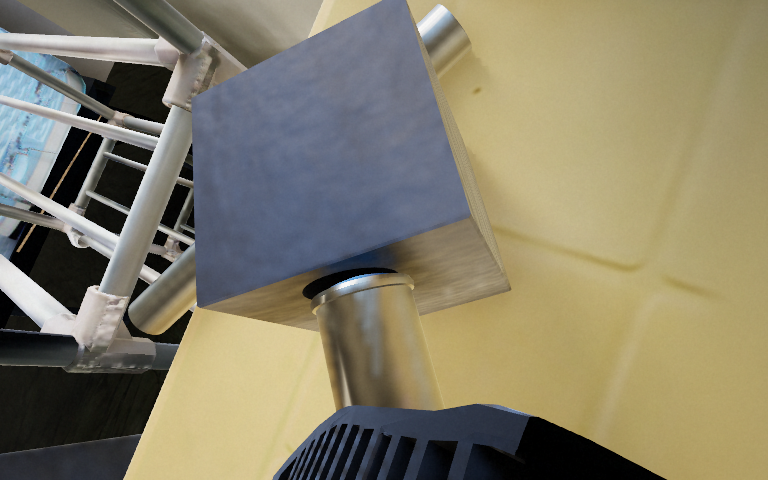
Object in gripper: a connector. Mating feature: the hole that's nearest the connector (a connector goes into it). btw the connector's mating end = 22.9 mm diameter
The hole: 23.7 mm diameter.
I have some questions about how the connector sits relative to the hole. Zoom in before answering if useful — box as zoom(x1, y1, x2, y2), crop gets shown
zoom(220, 170, 460, 410)
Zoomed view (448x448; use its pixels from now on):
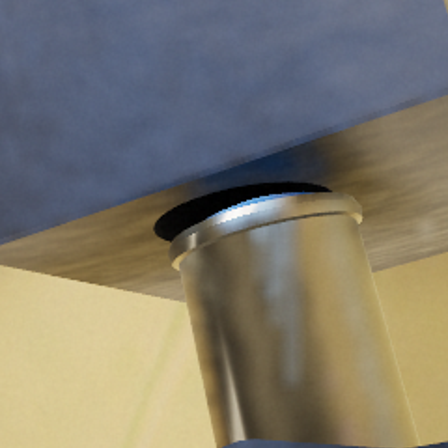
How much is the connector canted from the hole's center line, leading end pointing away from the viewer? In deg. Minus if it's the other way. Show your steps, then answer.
If it were straight, the connector would be seen about 72° from end-on
It's seen about 76° from end-on
Its rear end leans 76 - 72 = 4° away from the viewer, so its leading end points toward the viewer
Answer: -4
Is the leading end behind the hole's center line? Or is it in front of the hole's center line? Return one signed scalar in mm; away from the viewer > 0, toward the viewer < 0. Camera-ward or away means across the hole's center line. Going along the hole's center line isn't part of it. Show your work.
Leading end at (259, 203), hole at (245, 216)
Gap along the axis ≈ 1.7 mm
Pushed straight in, it lands at (256, 190)
Its miss has a component of 23.6 px toward the viewer
Scale that way ≈ 2.49 px/mm
Offset = 23.6 / 2.49 = 9.5 mm
Answer: -9.5
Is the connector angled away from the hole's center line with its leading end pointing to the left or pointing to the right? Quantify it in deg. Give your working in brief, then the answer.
Leading end at (259, 203)
20 mm back along its center line: (300, 374)
If it were straight, that would be at (290, 376)
The difference has a component of 10.8 px to the right
At about 9.16 px/mm, that's 10.8 / 9.16 = 1.2 mm
Its rear end leans asin(1.2 / 20) = 3° that way, so its leading end points to the left
Answer: left, 3°
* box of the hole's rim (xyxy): [153, 181, 335, 244]
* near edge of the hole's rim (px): (239, 186)
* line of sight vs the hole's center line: 73°
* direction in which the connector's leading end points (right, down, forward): [-0.25, -0.92, 0.31]
